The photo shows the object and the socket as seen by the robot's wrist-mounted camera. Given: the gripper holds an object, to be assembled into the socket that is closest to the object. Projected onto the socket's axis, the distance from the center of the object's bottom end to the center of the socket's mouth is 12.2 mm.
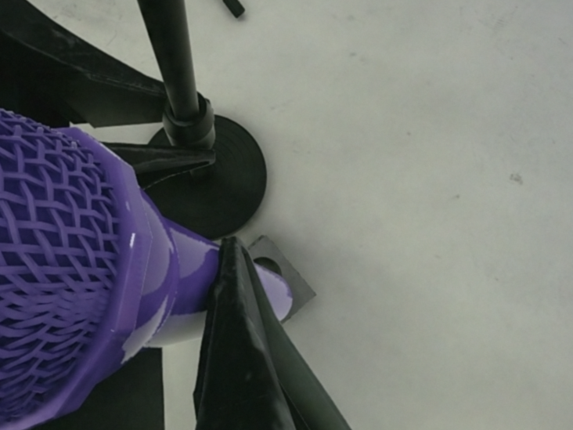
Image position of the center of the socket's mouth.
(263, 275)
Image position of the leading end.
(273, 297)
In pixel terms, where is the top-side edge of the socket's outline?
(262, 256)
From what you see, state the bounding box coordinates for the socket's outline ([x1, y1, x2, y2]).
[245, 257, 282, 294]
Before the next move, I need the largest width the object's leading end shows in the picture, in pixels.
40
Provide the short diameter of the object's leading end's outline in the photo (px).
36
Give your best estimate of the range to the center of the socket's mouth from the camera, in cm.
26.1 cm
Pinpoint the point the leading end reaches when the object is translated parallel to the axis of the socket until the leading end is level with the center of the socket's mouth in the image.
(271, 295)
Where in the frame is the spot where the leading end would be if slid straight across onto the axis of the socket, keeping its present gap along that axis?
(265, 277)
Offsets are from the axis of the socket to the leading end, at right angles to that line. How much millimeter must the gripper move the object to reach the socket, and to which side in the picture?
4.9 mm to the left
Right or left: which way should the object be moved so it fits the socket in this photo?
left
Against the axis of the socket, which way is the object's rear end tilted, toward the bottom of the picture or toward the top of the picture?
Up
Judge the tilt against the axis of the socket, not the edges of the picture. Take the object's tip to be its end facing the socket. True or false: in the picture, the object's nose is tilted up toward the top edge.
False
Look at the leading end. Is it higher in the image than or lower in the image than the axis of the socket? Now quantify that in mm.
13.6 mm lower
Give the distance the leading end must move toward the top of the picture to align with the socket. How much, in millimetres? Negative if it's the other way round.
13.6
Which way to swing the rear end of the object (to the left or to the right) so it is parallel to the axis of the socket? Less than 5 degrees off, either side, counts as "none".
Right
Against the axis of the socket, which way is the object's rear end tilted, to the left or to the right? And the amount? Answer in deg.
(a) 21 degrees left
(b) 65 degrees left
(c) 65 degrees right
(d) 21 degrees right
a
